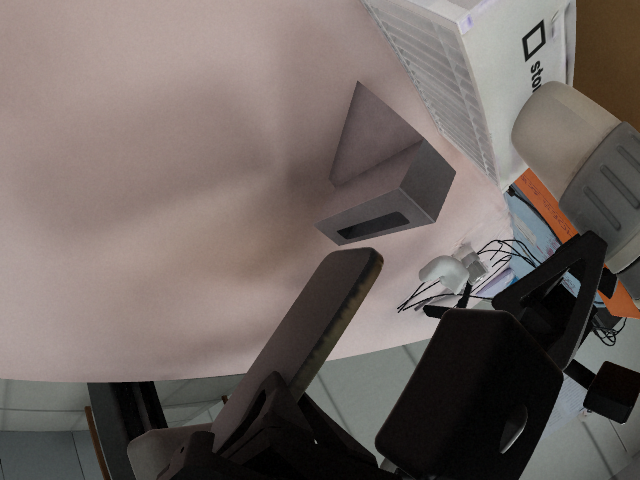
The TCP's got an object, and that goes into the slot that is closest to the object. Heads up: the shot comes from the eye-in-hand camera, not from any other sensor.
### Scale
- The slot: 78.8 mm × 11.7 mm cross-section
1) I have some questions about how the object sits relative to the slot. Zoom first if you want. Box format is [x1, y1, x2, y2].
[220, 140, 480, 400]
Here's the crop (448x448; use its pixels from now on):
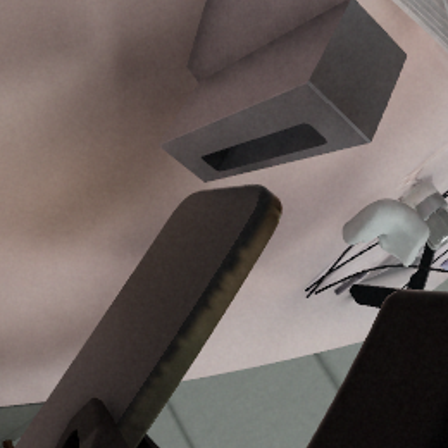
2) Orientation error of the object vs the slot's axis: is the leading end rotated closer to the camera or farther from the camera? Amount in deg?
5 degrees closer
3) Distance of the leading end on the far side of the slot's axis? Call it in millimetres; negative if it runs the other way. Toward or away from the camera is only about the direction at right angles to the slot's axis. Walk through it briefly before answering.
Leading end at (233, 192), slot at (256, 151)
Gap along the axis ≈ 20.0 mm
Pushed straight in, it lands at (256, 152)
Its miss has a component of 0.6 px farther from the camera
Scale that way ≈ 1.12 px/mm
Offset = 0.6 / 1.12 = 0.5 mm
So: 0.5
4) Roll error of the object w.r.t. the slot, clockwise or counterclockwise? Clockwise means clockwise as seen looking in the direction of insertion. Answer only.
counterclockwise
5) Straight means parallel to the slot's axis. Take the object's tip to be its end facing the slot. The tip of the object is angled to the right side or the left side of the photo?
It is angled to the right side.
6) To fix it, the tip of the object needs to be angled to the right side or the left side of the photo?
It needs to be angled to the left side.
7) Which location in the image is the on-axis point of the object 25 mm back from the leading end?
(199, 246)
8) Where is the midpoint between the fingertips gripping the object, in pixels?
(101, 418)
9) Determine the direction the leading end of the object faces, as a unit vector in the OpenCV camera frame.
[0.54, -0.80, 0.27]
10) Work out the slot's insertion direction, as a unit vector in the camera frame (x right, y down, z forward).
[0.50, -0.79, 0.35]
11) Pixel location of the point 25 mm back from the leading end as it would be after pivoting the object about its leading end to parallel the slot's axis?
(202, 247)
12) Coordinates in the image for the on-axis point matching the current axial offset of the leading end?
(233, 191)
